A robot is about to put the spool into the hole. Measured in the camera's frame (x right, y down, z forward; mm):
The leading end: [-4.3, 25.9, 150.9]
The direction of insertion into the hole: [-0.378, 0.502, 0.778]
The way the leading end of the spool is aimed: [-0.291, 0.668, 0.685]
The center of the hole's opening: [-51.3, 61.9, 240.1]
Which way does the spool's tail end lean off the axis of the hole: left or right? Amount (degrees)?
4.8 degrees left
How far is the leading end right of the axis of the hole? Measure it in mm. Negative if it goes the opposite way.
8
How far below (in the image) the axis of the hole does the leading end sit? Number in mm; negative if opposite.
18
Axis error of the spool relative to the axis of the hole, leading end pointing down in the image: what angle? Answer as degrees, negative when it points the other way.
10.9
